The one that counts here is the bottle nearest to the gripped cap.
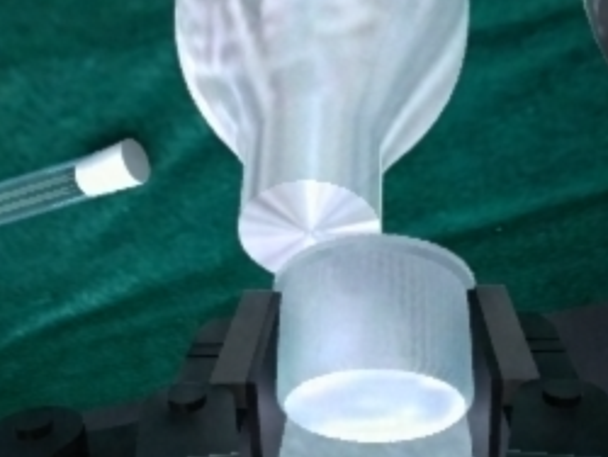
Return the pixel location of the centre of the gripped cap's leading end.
(373, 290)
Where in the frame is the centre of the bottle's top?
(309, 234)
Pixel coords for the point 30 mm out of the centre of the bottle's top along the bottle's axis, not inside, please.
(302, 369)
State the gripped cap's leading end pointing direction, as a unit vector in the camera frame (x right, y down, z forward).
[0.02, -0.86, 0.51]
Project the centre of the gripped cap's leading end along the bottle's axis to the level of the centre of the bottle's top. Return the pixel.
(373, 233)
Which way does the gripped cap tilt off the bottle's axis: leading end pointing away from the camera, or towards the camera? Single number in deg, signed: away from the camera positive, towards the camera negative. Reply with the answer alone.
-9.0
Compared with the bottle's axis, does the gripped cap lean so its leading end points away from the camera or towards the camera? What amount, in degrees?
9.0° towards
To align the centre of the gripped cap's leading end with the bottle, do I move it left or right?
left
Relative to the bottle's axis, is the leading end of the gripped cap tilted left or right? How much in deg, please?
0.4° left
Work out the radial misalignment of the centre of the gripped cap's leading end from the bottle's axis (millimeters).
12
